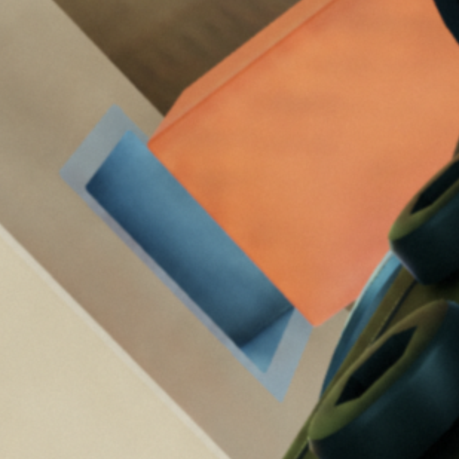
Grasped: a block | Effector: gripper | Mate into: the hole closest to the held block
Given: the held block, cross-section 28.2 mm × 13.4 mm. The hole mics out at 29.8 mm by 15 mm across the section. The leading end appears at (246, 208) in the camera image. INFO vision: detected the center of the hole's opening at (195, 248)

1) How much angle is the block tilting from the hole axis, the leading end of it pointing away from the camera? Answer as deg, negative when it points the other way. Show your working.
If it were straight, the block would be seen about 61° from end-on
It's seen about 60° from end-on
Its rear end leans 61 - 60 = 1° closer to the camera, so its leading end points farther from the camera
Answer: 1
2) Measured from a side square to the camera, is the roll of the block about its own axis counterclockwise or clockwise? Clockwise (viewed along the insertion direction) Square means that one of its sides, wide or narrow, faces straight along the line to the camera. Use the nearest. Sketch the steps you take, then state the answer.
Across its leading end, its midline runs from (162, 118) to (328, 297)
Square to the camera, that would run from (174, 107) to (318, 311)
So it's rolled about 14° counterclockwise
Answer: counterclockwise
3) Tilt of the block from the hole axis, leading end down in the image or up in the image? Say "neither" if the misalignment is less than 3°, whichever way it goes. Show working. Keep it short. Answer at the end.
Leading end at (246, 208)
20 mm back along its center line: (379, 109)
If it were straight, that would be at (377, 104)
The difference has a component of 4.7 px down in the image
At about 9.03 px/mm, that's 4.7 / 9.03 = 0.5 mm
Its rear end leans asin(0.5 / 20) = 1° that way, so its leading end points up in the image
Answer: neither
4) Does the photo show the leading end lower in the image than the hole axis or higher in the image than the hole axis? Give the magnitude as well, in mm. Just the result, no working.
lower, 0.1 mm
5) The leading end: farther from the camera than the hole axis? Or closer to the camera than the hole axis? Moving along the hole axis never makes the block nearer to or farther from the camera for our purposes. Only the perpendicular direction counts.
closer
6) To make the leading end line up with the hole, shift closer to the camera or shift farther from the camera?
farther
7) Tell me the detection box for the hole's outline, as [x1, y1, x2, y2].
[83, 128, 296, 375]
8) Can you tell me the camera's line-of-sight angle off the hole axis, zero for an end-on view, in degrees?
59°
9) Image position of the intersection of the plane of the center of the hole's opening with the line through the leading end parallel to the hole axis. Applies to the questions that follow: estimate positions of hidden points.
(178, 262)
